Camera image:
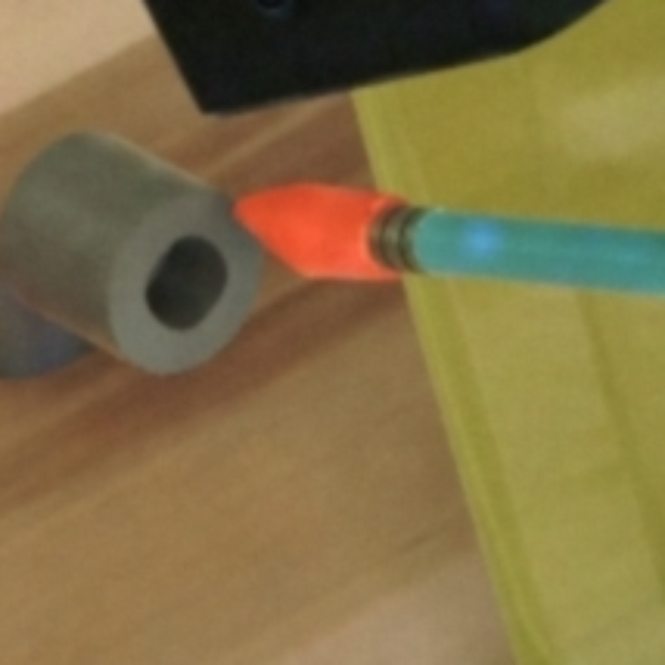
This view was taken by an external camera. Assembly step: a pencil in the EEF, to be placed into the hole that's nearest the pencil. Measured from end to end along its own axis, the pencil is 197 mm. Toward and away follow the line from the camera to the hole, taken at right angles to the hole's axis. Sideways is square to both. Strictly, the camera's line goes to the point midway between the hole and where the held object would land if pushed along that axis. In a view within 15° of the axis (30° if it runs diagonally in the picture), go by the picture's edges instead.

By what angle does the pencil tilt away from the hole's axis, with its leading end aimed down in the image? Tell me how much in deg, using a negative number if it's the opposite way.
+15
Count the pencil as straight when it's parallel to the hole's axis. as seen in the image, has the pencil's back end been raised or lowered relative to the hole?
it's been raised.
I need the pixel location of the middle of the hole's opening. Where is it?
(186,283)
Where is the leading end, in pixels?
(257,225)
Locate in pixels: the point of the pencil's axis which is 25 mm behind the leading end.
(403,239)
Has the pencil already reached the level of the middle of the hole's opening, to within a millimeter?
no
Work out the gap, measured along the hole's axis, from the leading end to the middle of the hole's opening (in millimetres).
6.3
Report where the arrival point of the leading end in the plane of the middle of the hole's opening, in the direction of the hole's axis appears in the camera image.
(224,207)
